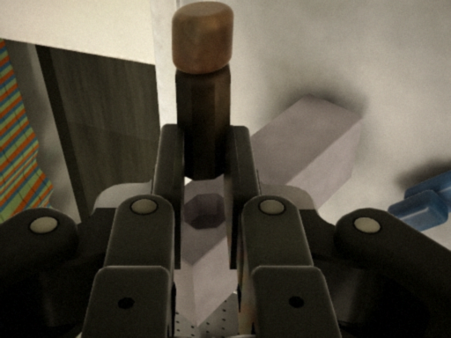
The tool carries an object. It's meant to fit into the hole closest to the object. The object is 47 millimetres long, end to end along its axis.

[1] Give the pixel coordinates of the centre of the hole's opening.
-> [206, 210]

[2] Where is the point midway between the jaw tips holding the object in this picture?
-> [204, 156]

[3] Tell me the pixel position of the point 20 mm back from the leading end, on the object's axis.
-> [202, 108]

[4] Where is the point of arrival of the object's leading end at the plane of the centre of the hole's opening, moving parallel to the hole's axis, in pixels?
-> [206, 215]

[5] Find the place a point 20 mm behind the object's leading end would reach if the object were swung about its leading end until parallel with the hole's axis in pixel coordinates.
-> [201, 114]

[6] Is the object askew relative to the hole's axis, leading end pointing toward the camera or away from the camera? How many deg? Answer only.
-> 10° toward

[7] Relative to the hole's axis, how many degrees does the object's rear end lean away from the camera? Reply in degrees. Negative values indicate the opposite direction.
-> 10

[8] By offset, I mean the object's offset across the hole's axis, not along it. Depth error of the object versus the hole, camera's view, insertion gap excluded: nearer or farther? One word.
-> nearer

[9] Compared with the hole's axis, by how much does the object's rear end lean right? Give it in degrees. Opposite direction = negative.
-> 1

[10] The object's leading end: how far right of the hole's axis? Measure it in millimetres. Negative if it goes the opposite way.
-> 0.0

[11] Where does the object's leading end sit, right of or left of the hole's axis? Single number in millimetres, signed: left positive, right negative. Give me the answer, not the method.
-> 0.0
